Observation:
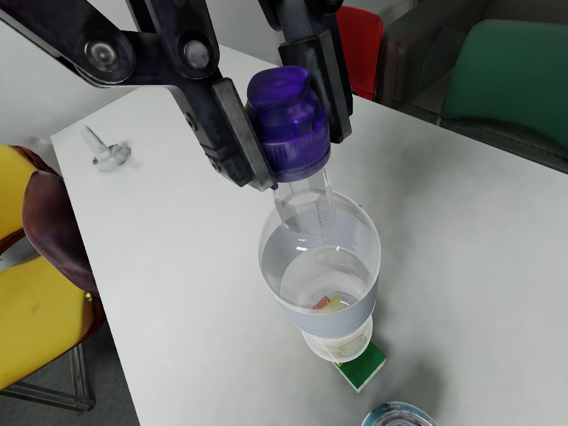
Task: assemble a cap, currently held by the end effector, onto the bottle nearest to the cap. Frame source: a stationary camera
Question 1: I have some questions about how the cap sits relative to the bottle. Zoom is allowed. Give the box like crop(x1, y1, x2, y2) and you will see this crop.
crop(210, 0, 420, 210)
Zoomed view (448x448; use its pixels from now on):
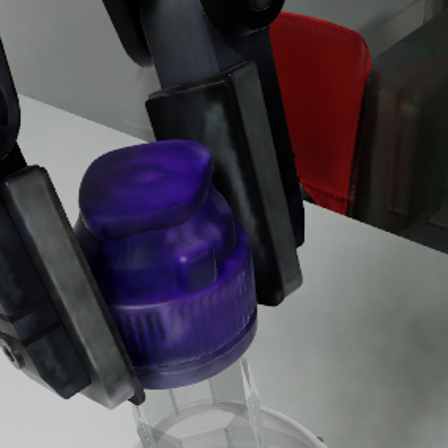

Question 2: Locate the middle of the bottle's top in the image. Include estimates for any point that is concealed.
(192, 391)

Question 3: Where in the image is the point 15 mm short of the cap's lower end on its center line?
(154, 257)

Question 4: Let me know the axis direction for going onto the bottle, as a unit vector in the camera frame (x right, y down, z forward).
[0.22, 0.59, 0.78]

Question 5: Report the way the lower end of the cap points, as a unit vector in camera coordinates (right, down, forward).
[0.17, 0.64, 0.75]

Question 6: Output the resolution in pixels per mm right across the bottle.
5.0

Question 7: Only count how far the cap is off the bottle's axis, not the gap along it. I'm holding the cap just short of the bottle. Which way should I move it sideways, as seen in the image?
Right.

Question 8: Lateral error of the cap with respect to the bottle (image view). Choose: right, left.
Left

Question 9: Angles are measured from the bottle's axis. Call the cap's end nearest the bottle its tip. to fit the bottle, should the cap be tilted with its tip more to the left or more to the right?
right

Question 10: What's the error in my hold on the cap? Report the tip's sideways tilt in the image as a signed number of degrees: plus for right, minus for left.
-3°

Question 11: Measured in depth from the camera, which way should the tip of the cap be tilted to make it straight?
Away from the camera

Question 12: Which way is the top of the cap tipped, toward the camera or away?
away

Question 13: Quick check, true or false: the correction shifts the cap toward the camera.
True

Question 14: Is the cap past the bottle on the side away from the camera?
Yes
